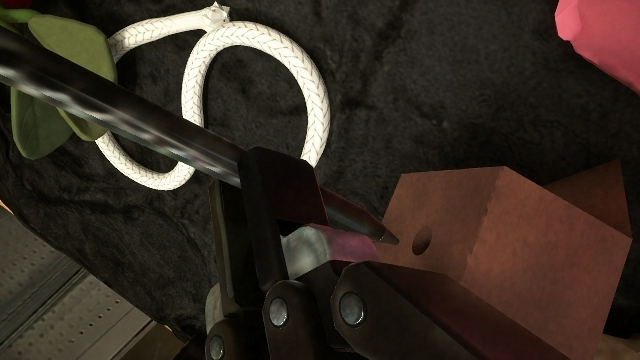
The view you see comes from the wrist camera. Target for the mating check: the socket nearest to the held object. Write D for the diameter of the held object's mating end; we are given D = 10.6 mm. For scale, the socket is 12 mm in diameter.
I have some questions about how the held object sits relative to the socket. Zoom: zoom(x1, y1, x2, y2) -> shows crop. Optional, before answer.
zoom(280, 160, 480, 360)
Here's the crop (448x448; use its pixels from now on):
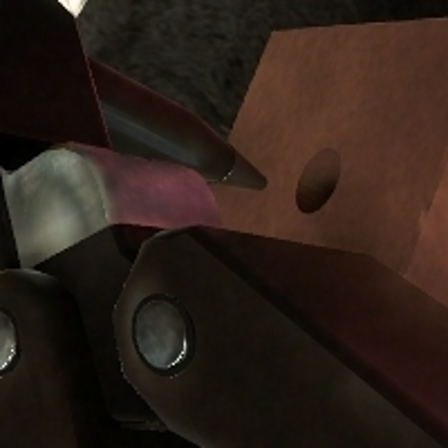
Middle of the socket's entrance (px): [318, 180]
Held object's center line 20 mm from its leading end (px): [170, 140]
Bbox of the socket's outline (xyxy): [295, 147, 341, 214]
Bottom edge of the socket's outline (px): [302, 213]
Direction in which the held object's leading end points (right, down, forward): [0.74, 0.38, 0.56]
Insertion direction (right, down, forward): [0.86, 0.43, 0.27]
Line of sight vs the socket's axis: 60°
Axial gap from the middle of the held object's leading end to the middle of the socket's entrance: 15.7 mm
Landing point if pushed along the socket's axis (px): [345, 223]

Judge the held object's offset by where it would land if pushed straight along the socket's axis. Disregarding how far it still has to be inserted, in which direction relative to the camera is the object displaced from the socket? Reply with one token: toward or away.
toward

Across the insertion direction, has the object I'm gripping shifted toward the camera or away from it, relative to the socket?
It has shifted toward the camera.

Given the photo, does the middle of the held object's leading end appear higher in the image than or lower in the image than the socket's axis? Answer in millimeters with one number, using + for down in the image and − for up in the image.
4.3

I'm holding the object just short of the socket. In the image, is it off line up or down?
down

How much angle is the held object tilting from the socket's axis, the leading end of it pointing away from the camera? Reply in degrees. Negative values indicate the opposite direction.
18

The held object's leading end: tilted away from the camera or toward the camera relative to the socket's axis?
Away
